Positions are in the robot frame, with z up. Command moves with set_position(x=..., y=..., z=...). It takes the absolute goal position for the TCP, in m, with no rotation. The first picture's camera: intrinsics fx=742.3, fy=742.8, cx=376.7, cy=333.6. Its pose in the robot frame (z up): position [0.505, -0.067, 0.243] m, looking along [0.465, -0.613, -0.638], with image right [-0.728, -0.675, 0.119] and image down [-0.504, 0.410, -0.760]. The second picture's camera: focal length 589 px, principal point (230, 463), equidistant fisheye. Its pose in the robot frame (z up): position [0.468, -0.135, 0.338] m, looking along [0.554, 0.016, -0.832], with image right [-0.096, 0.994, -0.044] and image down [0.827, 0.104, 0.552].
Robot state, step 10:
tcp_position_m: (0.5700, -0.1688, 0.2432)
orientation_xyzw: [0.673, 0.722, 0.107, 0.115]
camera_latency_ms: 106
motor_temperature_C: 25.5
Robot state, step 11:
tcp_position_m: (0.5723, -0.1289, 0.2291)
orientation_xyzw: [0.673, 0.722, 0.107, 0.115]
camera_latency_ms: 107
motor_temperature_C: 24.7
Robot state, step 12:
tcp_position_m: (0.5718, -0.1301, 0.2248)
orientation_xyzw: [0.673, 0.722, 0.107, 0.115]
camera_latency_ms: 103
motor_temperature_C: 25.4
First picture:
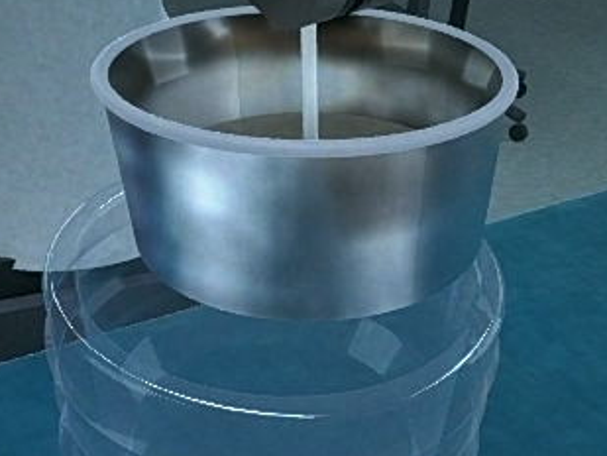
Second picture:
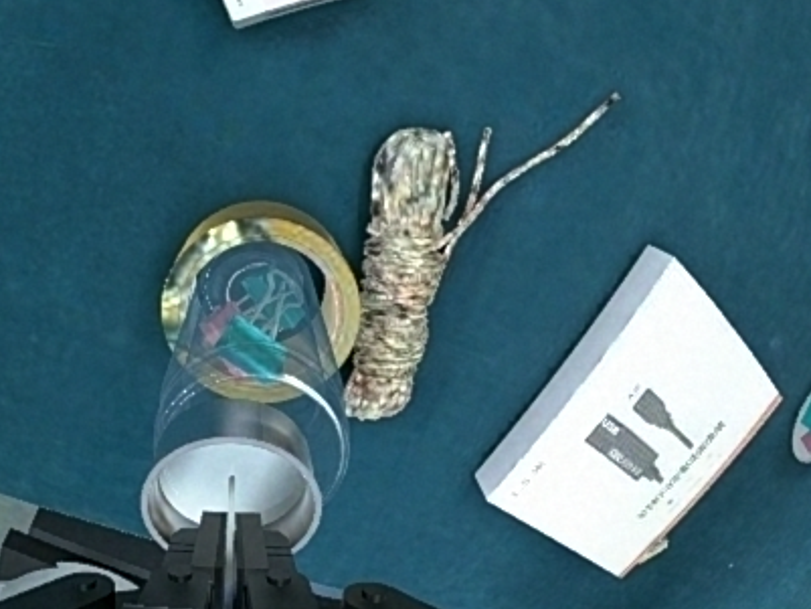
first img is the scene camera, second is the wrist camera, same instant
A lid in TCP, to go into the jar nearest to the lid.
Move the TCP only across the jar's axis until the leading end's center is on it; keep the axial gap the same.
set_position(x=0.5710, y=-0.1245, z=0.2248)
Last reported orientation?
[0.673, 0.722, 0.107, 0.115]
